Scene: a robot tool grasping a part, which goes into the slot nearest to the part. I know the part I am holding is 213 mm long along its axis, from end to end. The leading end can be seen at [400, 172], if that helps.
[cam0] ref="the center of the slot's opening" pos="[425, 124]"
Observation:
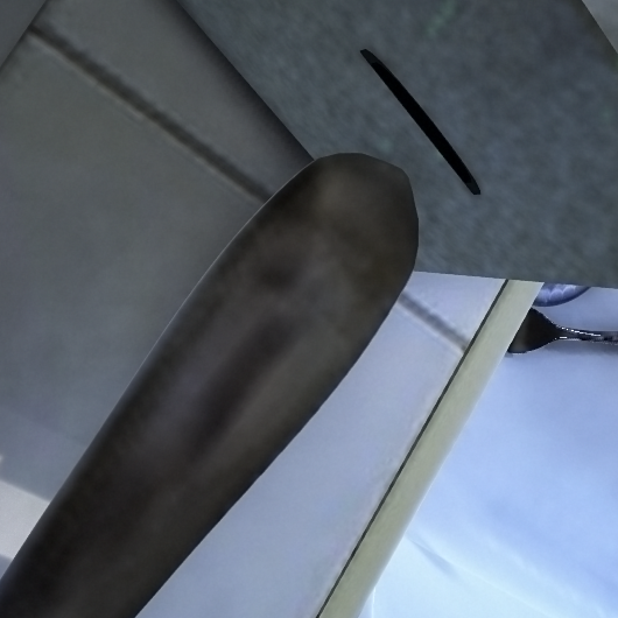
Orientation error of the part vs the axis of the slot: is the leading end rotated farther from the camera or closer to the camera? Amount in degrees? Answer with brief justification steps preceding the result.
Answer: If it were straight, the part would be seen about 66° from end-on
It's seen about 59° from end-on
Its back end leans 66 - 59 = 7° closer to the camera, so its leading end points farther from the camera
Final answer: farther, 7°

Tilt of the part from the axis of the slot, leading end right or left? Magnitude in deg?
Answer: left, 3°

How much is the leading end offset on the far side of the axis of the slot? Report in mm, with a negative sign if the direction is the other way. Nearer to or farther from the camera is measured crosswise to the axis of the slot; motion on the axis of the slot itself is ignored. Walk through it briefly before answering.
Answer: Leading end at [400, 172], slot at [425, 124]
Gap along the axis ≈ 11.0 mm
Pushed straight in, it lands at [454, 114]
Its miss has a component of 26.6 px closer to the camera
Scale that way ≈ 3.78 px/mm
Offset = 26.6 / 3.78 = 7.0 mm
Final answer: -7.0

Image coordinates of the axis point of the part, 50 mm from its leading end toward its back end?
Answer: [139, 503]

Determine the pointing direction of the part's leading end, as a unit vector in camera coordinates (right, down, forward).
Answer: [0.59, -0.73, 0.34]

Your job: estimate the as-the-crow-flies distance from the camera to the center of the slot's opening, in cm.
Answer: 11.3 cm

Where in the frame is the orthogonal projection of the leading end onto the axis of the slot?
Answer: [374, 179]
